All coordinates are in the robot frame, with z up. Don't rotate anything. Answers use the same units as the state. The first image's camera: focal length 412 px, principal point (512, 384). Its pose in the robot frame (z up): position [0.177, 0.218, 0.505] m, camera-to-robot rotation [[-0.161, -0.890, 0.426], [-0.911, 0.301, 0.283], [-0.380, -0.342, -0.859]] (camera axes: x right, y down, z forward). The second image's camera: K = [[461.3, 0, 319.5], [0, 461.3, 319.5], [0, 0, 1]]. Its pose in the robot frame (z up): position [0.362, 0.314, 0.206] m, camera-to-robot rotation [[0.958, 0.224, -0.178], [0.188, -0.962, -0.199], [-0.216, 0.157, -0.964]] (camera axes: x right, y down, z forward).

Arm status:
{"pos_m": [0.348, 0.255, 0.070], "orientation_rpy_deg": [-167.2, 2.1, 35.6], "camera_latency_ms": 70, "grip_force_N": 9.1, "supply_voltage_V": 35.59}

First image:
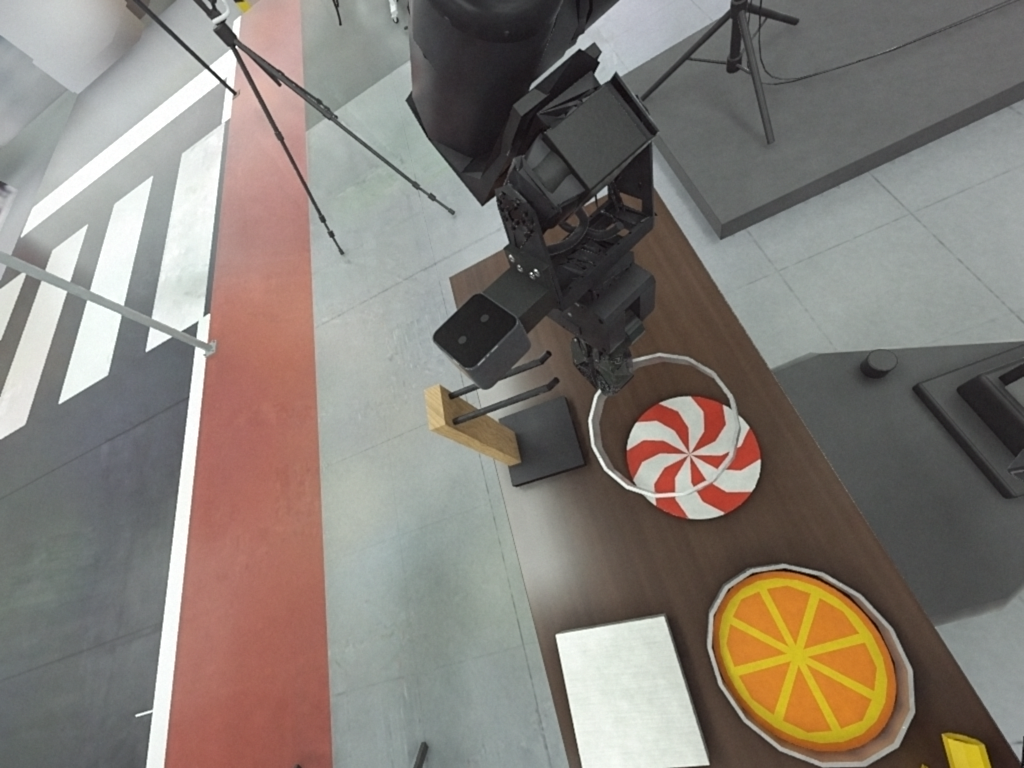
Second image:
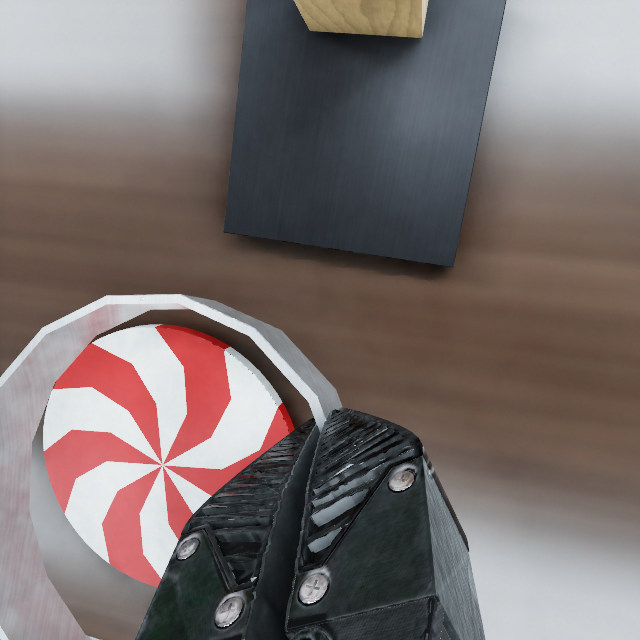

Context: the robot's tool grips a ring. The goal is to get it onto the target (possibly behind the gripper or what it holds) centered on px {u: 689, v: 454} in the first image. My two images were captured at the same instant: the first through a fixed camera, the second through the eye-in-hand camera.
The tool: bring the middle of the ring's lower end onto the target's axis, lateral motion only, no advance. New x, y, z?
[0.320, 0.237, 0.070]
